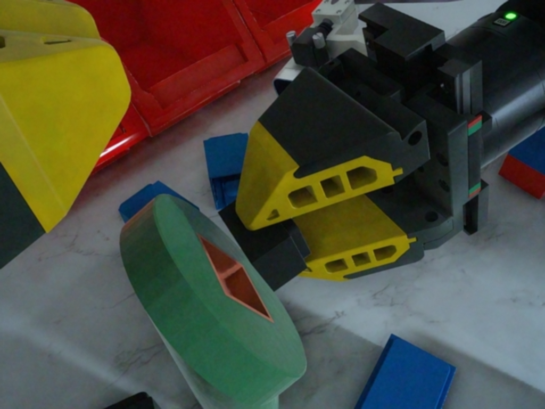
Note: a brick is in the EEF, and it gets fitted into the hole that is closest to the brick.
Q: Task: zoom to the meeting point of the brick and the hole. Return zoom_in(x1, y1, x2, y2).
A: zoom_in(150, 190, 310, 350)
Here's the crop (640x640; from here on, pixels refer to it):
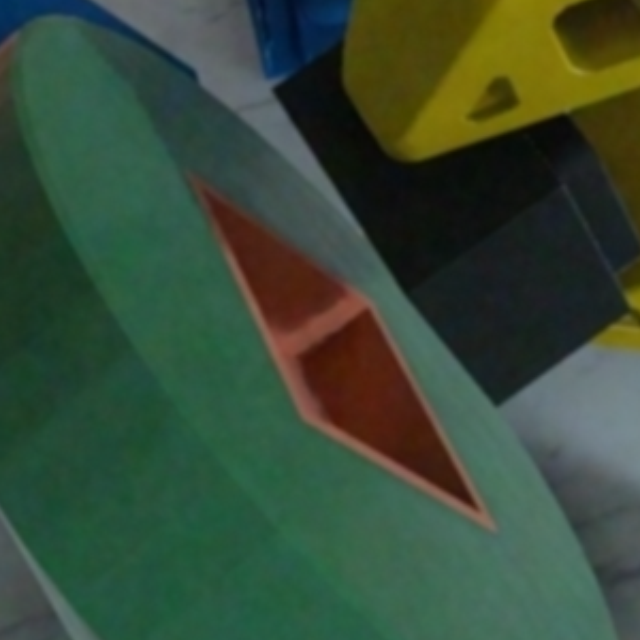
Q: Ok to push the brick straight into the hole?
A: No. Tilt the brick's rear end 5° up in the image and 9° towards the camera, pivoting on its leading end. Turn it 8° clockwise, as seen from its rear end. Shift the brick 5.3 mm down in the image. Then slide it straight in.
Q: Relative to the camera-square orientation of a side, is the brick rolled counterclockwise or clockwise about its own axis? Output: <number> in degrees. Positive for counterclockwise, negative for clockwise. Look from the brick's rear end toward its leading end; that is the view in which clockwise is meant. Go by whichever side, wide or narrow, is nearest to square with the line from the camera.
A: -33
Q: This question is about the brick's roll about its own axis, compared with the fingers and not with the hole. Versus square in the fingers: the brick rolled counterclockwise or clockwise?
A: Counterclockwise
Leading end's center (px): [384, 251]
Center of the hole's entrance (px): [341, 351]
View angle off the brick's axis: 88°
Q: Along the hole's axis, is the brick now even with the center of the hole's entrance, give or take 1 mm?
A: No
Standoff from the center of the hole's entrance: 10.8 mm
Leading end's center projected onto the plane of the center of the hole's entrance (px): [311, 313]
